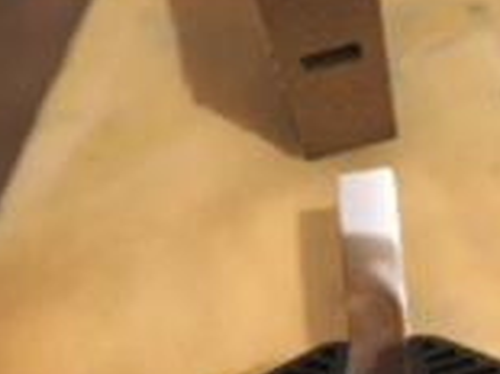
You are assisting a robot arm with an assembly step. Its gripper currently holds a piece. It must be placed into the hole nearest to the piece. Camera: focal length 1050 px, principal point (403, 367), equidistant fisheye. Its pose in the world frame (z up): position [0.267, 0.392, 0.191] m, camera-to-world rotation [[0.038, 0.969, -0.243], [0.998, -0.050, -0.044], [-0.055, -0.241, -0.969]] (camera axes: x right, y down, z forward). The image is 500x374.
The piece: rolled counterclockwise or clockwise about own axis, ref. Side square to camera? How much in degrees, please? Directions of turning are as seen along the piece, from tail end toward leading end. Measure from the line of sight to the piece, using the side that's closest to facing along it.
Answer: 10.3 degrees counterclockwise
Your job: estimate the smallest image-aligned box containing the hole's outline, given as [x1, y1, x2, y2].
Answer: [297, 41, 362, 74]
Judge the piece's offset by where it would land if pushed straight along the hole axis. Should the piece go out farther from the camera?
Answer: No
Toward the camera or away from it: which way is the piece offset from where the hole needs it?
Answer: Away
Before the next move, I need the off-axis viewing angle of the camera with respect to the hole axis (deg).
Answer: 58.4
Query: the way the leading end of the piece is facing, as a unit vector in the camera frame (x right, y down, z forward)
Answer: [-0.09, -0.97, 0.24]
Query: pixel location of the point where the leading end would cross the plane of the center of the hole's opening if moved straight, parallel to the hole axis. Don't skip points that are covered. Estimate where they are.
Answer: (335, 76)
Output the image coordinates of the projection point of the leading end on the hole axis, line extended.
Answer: (360, 160)
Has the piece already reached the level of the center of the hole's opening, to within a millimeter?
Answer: No
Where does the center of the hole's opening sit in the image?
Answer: (330, 58)
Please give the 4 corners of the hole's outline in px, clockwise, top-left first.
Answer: (297, 58), (359, 41), (362, 58), (302, 74)
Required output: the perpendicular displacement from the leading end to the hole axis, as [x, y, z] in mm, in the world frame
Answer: [0.0, -0.2, 6.3]
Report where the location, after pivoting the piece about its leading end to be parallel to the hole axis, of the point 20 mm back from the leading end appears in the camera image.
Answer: (395, 284)
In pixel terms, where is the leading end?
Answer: (364, 176)
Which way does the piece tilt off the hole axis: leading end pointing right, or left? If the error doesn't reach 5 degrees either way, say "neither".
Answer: Right
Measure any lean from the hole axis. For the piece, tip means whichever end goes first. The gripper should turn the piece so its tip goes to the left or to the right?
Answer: So the tip goes to the left.
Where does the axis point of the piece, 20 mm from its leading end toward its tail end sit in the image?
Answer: (375, 288)
